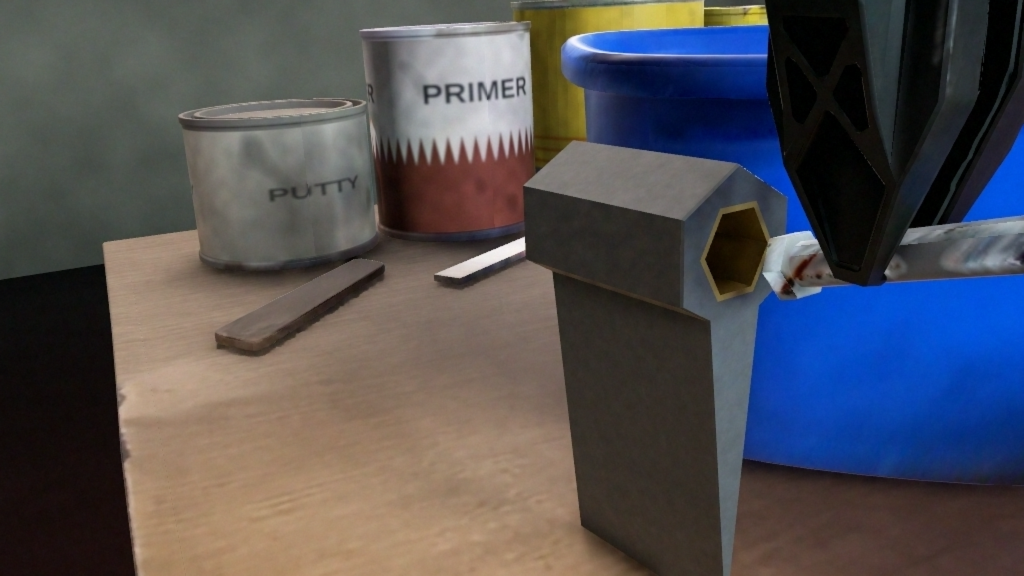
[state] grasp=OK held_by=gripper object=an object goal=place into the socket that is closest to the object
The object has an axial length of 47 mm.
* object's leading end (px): [784, 266]
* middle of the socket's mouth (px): [737, 251]
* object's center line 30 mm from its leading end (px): [955, 251]
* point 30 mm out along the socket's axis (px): [898, 289]
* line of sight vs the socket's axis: 50.7 deg
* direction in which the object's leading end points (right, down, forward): [-0.53, 0.05, 0.85]
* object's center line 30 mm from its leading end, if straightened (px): [960, 308]

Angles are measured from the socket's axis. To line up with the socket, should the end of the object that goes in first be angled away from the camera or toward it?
toward

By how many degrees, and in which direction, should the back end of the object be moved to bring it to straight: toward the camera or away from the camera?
6.7°, away from the camera

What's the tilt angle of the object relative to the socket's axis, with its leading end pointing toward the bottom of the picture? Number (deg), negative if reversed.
14.4

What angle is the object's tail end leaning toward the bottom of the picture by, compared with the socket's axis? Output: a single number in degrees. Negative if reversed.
-14.4

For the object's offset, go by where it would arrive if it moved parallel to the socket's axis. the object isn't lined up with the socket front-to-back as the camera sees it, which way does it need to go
forward, toward the camera

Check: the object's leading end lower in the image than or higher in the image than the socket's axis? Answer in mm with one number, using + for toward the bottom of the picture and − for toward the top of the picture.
0.6

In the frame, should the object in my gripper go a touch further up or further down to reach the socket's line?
up
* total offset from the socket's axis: 2.8 mm
